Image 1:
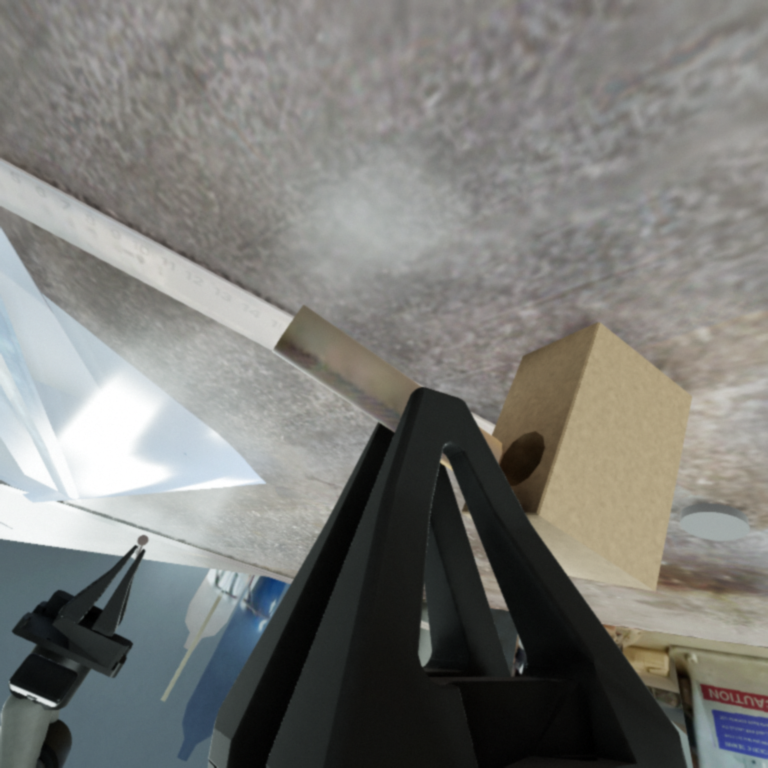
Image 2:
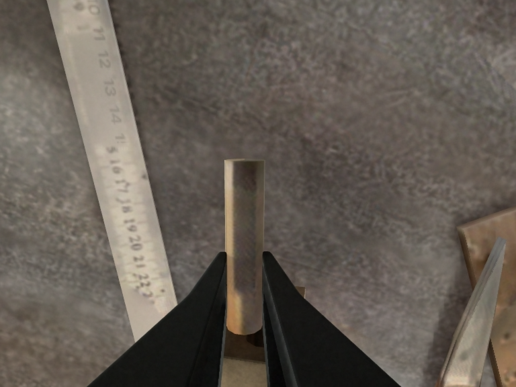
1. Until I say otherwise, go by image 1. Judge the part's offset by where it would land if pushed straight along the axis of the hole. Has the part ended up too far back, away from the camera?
Yes
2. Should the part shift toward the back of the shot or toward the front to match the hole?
Toward the front
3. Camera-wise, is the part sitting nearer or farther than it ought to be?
farther
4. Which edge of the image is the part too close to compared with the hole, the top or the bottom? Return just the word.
bottom
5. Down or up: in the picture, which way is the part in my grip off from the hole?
down
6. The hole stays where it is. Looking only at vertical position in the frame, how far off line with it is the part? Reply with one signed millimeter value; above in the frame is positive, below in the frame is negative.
-5.8 mm
